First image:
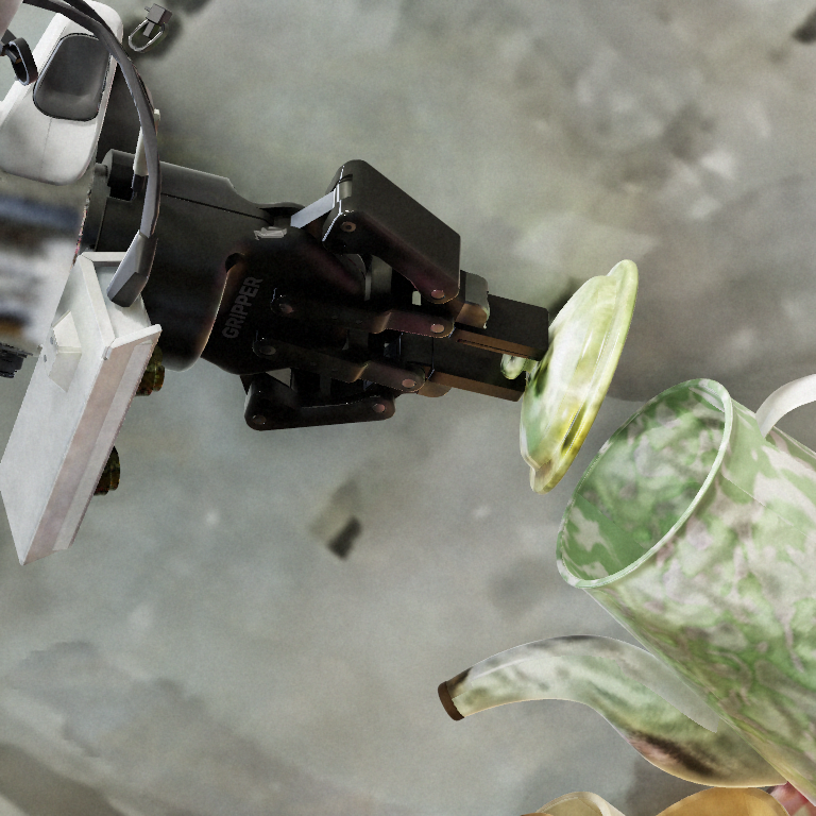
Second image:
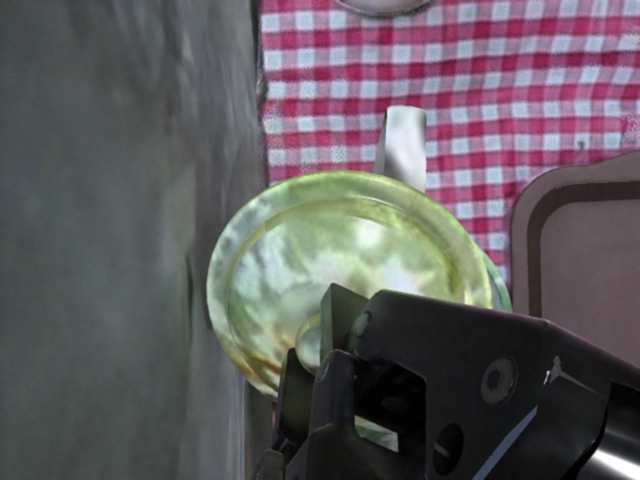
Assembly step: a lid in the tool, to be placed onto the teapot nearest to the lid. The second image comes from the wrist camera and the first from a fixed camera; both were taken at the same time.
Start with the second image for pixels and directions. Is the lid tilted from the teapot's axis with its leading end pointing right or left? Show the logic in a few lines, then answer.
Leading end at (344, 304)
10 mm back along its center line: (341, 317)
If it were straight, that would be at (345, 308)
The difference has a component of 4.5 px left
At about 3.03 px/mm, that's 4.5 / 3.03 = 1.5 mm
Its tail end leans asin(1.5 / 10) = 9° that way, so its leading end points right
Answer: right
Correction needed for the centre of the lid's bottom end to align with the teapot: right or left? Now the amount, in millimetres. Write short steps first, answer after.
Leading end at (344, 304), teapot at (395, 326)
Gap along the axis ≈ 35.5 mm
Pushed straight on, it lands at (342, 293)
Its miss has a component of 53.3 px left
Scale that way ≈ 2.42 px/mm
Offset = 53.3 / 2.42 = 22.0 mm
Answer: 22.0 mm right
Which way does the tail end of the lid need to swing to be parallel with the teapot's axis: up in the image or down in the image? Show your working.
Leading end at (344, 304)
10 mm back along its center line: (341, 317)
If it were straight, that would be at (345, 308)
The difference has a component of 9.6 px down in the image
At about 3.02 px/mm, that's 9.6 / 3.02 = 3.2 mm
Its tail end leans asin(3.2 / 10) = 19° that way, so its leading end points up in the image
Answer: up
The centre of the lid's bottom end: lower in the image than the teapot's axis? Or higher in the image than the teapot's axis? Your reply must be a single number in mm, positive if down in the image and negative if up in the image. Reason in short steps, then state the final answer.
Leading end at (344, 304), teapot at (395, 326)
Gap along the axis ≈ 35.5 mm
Pushed straight on, it lands at (342, 293)
Its miss has a component of 33.1 px up in the image
Scale that way ≈ 2.41 px/mm
Offset = 33.1 / 2.41 = 13.7 mm
Answer: -13.7
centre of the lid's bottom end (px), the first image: (588, 378)
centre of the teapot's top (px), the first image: (641, 480)
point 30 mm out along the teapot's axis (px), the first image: (584, 436)
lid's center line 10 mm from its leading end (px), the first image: (564, 369)
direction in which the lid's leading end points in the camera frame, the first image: [0.92, 0.37, 0.12]
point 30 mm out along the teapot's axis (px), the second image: (405, 341)
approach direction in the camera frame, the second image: [0.02, -0.01, 1.00]
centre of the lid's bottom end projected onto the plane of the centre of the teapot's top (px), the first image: (654, 431)
